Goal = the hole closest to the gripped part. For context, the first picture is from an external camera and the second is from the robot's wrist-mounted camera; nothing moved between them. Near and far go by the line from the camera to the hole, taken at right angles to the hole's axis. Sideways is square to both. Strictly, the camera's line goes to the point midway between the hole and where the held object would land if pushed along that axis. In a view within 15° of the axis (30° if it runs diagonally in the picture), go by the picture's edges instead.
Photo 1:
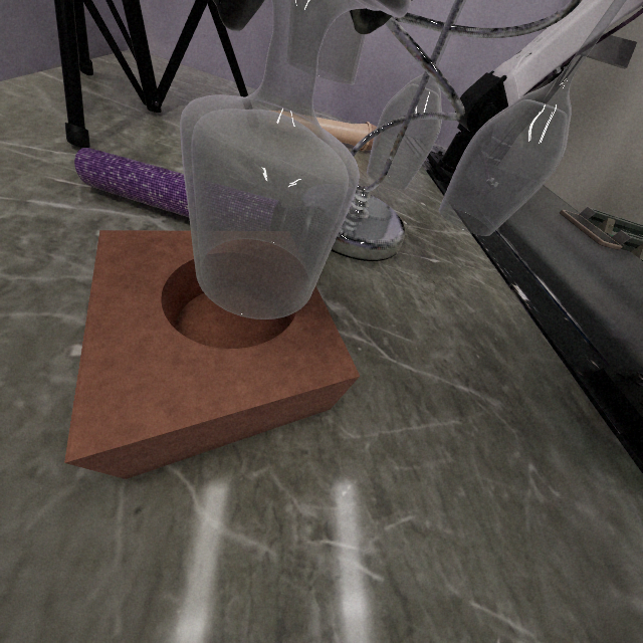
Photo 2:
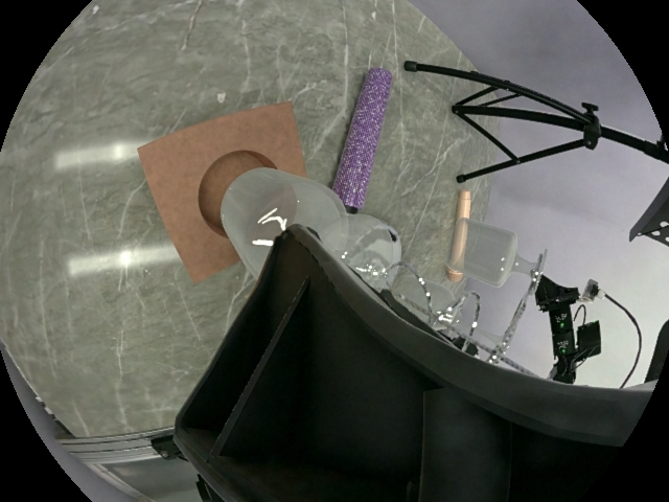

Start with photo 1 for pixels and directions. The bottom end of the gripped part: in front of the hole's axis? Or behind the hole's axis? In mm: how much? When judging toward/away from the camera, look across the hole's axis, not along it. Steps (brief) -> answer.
Photo 1: leading end at [259, 274], hole at [235, 293]
Photo 2: leading end at [261, 209], hole at [243, 195]
Let g be the gap along the axis, d the offset away from photo 1's camera, and s the offset to the right in photo 1
s ≈ 12.8 mm
In photo 1 it looks 11.8 mm out along the axis: 0.68 g + 0.73 d - 0.05 s = 11.8
In photo 2 it looks 2.9 mm across the axis (down is positive): -0.56 d + 0.83 s = 2.9
Solving: g = 3.5 mm, d = 13.8 mm
Answer: 13.8 mm behind
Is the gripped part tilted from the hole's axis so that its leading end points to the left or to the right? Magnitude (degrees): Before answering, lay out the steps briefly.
Leading end at [259, 274]
50 mm back along its center line: [271, 193]
If it were straight, that would be at [265, 190]
The difference has a component of 6.5 px to the right
At about 2.34 px/mm, that's 6.5 / 2.34 = 2.8 mm
Its tail end leans asin(2.8 / 50) = 3° that way, so its leading end points to the left
Answer: 3 degrees left
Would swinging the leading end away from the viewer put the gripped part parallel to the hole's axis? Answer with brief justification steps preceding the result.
If it were straight, the gripped part would be seen about 47° from end-on
It's seen about 46° from end-on
Its tail end leans 47 - 46 = 1° toward the viewer, so its leading end points away from the viewer
Answer: No
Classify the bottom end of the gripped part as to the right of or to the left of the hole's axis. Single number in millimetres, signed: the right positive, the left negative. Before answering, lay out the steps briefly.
Leading end at [259, 274], hole at [235, 293]
Gap along the axis ≈ 3.6 mm
Pushed straight in, it lands at [258, 278]
Its miss has a component of 22.7 px to the right
Scale that way ≈ 1.78 px/mm
Offset = 22.7 / 1.78 = 12.8 mm
Answer: 12.8
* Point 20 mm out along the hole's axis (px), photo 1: [234, 266]
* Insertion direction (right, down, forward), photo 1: [-0.25, 0.59, 0.76]
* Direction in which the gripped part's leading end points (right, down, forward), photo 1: [-0.31, 0.57, 0.76]
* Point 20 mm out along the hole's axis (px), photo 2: [250, 199]
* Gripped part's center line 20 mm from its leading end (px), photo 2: [270, 216]
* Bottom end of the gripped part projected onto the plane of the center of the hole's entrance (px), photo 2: [260, 208]
